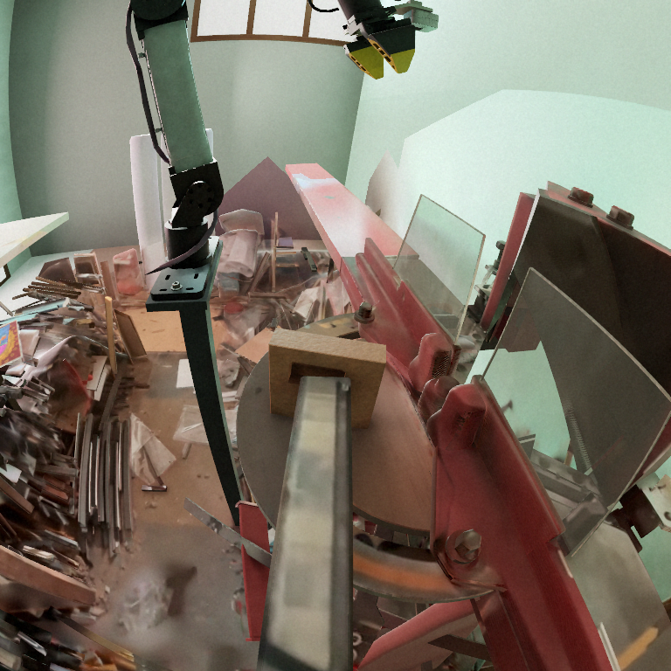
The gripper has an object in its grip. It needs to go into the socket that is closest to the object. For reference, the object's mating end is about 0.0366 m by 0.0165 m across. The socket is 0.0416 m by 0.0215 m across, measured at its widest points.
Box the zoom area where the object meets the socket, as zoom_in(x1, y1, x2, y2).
zoom_in(210, 310, 470, 570)
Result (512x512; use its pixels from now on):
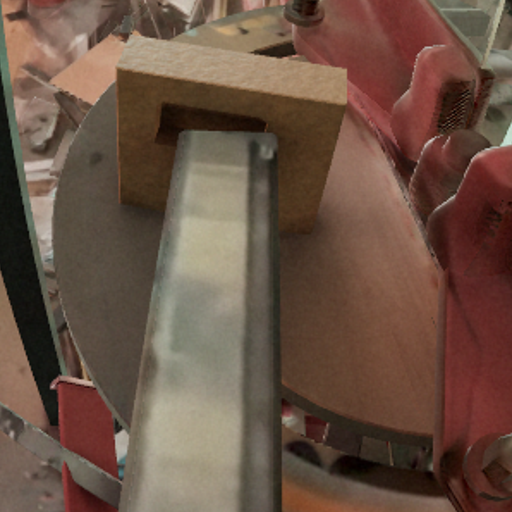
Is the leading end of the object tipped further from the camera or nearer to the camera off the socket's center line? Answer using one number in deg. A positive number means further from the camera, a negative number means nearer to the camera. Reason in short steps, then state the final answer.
Leading end at [226, 148]
50 mm back along its center line: [229, 251]
If it were straight, that would be at [204, 257]
The difference has a component of 8.9 px nearer to the camera
At about 1.9 px/mm, that's 8.9 / 1.9 = 4.7 mm
Its tail end leans asin(4.7 / 50) = 5° that way, so its leading end points further from the camera
=> 5
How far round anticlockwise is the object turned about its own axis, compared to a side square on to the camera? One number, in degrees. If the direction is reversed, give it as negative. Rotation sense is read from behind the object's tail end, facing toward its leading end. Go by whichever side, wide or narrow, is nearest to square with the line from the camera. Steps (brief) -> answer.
Across its leading end, its midline runs from [177, 147] to [275, 150]
Square to the camera, that would run from [177, 149] to [275, 147]
So it's rolled about 4° clockwise
=> -4
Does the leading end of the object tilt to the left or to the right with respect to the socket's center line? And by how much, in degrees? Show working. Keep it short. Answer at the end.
Leading end at [226, 148]
50 mm back along its center line: [229, 251]
If it were straight, that would be at [204, 257]
The difference has a component of 22.9 px to the right
At about 3.22 px/mm, that's 22.9 / 3.22 = 7.1 mm
Its tail end leans asin(7.1 / 50) = 8° that way, so its leading end points to the left
=> Left, 8°
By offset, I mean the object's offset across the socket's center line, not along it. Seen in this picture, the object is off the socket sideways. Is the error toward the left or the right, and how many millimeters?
Toward the right, 7.6 mm
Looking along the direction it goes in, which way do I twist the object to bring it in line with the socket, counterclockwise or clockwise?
Twist it 2° clockwise.
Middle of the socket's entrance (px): [209, 131]
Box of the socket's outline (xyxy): [153, 100, 268, 161]
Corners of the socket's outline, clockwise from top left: [154, 100], [268, 119], [261, 161], [153, 143]
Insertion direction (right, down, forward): [0.12, -0.57, 0.81]
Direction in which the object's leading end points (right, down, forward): [-0.04, -0.52, 0.85]
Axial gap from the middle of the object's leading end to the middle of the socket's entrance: 5.4 mm
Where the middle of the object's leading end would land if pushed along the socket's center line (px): [228, 138]
